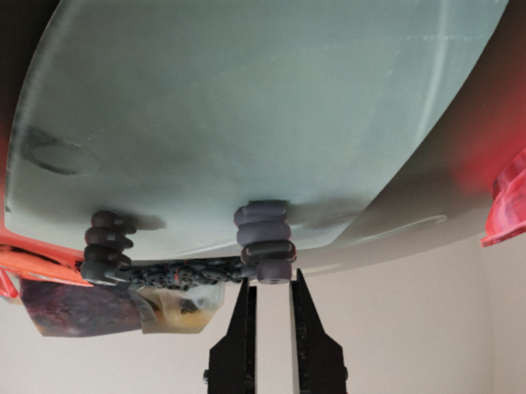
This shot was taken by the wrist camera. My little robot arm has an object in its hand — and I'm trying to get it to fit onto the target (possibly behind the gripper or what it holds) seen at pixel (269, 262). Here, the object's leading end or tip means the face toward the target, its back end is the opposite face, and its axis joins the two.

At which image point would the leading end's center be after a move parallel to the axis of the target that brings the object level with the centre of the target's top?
(273, 261)
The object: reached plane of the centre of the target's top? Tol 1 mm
yes
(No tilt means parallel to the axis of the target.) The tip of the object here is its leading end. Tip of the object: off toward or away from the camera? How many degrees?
Away, 2.3°
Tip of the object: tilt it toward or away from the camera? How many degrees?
Toward, 2.3°
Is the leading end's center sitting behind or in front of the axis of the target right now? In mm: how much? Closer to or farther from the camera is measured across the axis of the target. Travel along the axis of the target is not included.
Unclear from this view: probably between 7 mm in front and 4 mm behind. I'd look again from closer, or from another side.
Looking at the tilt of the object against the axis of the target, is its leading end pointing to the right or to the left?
right
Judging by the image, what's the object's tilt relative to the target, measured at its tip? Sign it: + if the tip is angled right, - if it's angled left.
5.1°
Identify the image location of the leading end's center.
(274, 264)
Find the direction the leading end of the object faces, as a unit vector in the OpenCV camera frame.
[-0.01, -0.89, 0.46]
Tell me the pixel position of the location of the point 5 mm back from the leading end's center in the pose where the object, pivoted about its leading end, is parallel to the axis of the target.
(275, 276)
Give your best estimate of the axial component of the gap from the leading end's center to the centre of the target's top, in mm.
1
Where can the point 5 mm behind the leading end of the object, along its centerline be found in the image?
(274, 276)
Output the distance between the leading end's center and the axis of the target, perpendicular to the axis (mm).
2
